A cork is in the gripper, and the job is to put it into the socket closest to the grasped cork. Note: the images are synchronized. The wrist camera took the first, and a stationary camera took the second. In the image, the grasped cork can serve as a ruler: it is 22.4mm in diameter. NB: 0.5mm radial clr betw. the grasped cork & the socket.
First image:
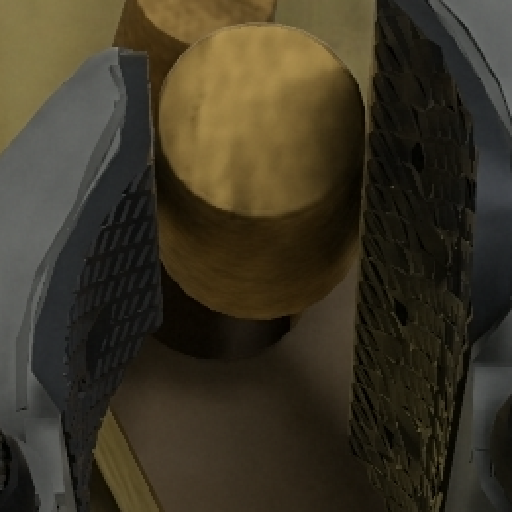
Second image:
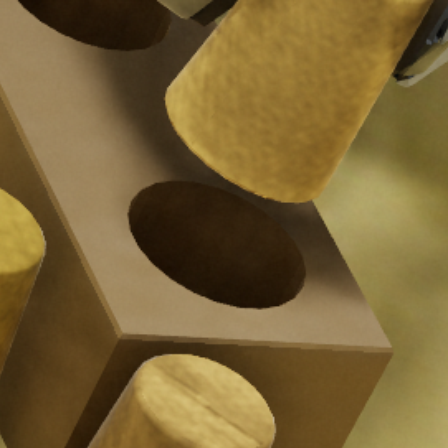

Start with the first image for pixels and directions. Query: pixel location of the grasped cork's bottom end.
(257, 213)
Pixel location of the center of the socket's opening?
(215, 258)
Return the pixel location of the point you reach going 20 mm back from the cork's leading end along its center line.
(259, 154)
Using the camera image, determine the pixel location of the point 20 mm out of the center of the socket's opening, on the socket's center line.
(238, 191)
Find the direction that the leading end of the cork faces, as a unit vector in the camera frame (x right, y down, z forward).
[0.01, 0.35, 0.94]
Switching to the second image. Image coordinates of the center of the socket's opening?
(217, 244)
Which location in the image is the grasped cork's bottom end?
(242, 143)
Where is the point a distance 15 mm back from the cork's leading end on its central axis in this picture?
(307, 49)
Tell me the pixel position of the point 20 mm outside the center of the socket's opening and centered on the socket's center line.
(280, 120)
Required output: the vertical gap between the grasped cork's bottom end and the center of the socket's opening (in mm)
14.8
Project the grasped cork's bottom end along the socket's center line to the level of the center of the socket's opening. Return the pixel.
(197, 234)
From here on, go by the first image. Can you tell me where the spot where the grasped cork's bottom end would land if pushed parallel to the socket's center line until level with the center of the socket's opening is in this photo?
(239, 261)
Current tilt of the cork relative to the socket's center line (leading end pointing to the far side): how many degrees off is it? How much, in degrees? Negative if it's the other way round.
8
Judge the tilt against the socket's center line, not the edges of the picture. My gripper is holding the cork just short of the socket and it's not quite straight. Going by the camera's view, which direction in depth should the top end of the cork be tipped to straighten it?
Away from the camera
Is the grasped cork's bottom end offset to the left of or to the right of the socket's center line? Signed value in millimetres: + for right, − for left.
2.6
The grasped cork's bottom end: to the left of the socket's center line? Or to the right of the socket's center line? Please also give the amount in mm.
2.6 mm right
